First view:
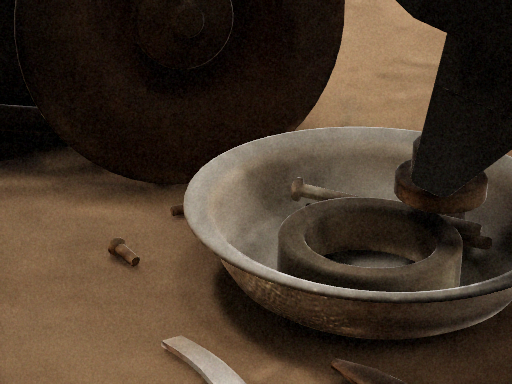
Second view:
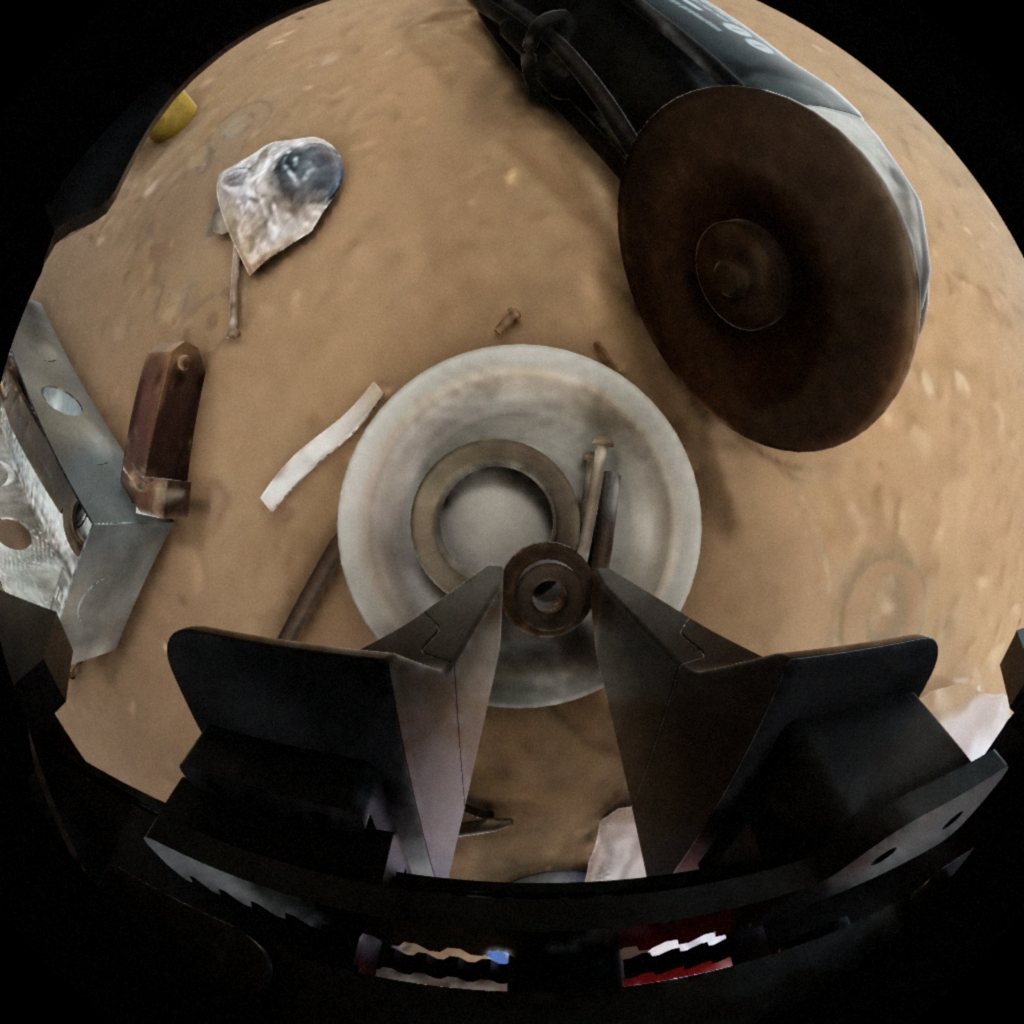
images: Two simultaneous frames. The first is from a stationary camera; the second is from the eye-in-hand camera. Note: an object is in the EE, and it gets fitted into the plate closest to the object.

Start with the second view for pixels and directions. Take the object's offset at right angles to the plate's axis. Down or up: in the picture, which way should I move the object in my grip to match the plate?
up
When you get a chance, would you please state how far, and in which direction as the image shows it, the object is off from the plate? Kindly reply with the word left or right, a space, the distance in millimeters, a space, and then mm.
right 7.1 mm
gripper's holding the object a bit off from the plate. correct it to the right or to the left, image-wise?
to the left
